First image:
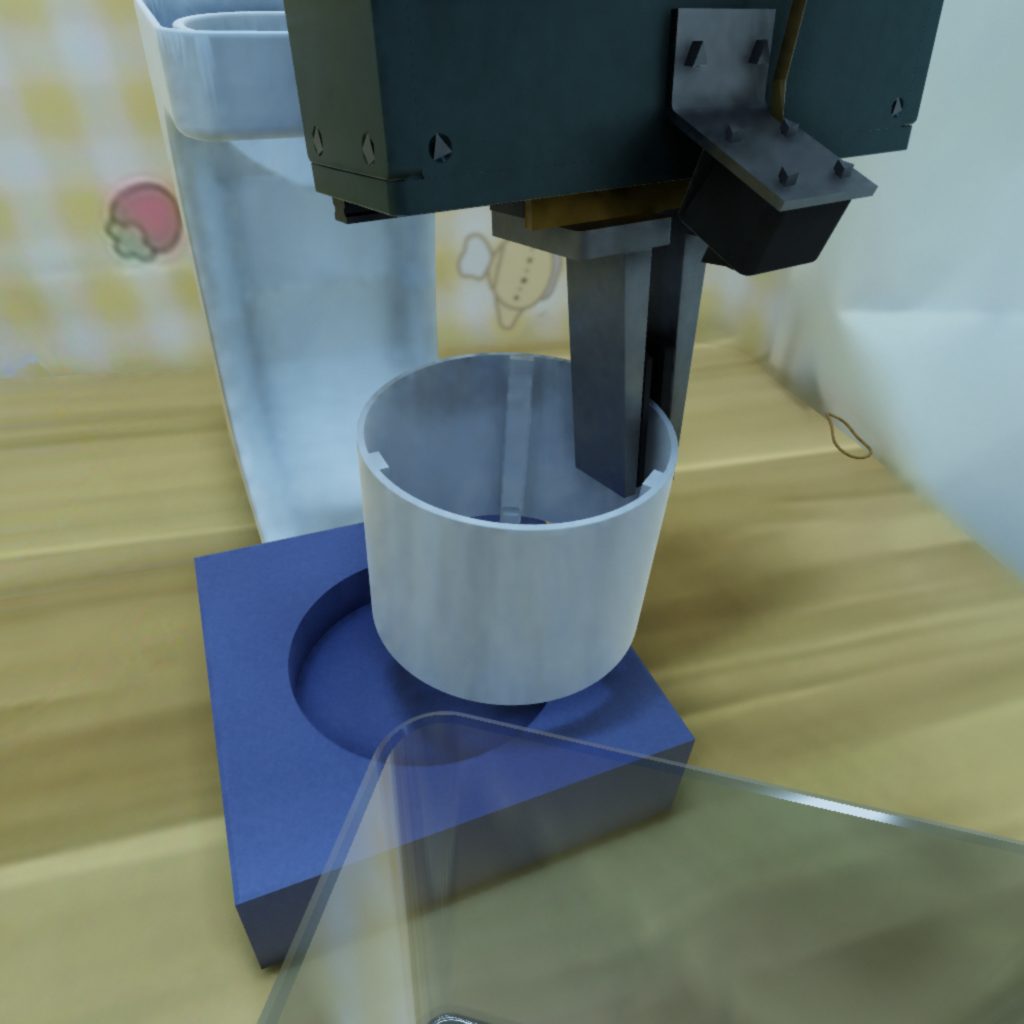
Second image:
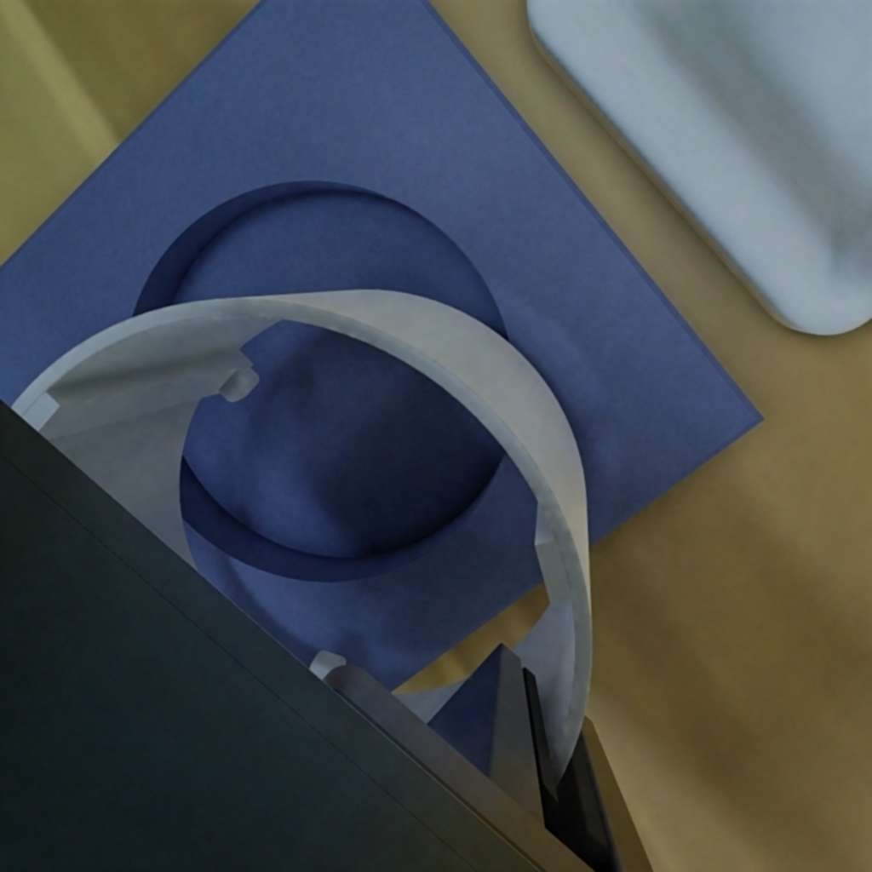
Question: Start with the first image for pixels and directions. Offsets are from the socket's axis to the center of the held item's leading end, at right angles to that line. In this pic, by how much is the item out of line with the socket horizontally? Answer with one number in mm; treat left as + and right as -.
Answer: -24 mm
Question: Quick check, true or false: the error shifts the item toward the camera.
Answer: False
